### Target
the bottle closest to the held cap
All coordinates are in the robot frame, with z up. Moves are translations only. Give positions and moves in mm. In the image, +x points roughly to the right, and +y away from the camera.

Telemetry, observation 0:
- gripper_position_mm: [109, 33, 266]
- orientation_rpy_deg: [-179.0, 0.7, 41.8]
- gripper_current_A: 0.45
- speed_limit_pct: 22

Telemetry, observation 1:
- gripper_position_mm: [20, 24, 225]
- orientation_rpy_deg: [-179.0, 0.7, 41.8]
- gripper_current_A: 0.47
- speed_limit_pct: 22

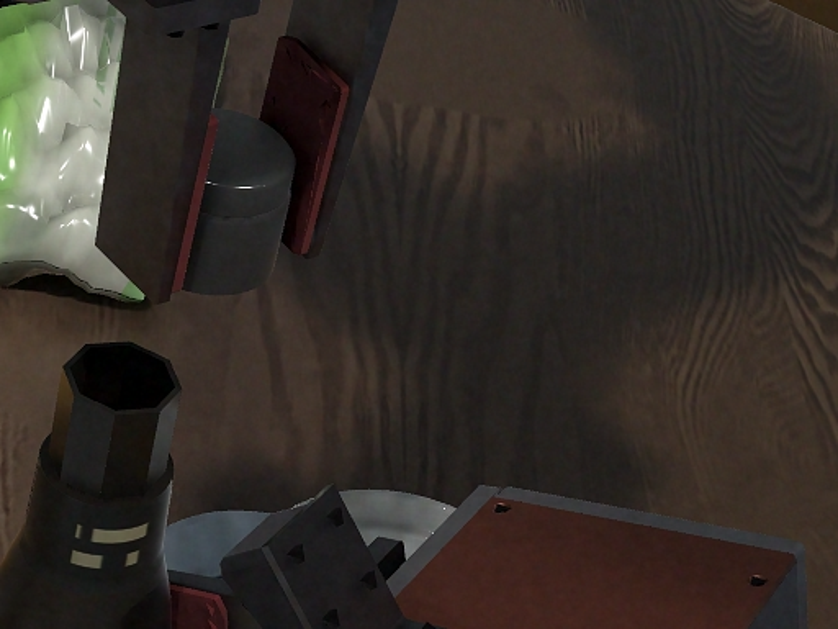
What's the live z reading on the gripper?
225

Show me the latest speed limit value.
22%

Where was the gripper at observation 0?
[109, 33, 266]

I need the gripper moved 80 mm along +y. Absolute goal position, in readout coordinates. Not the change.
[20, 104, 225]
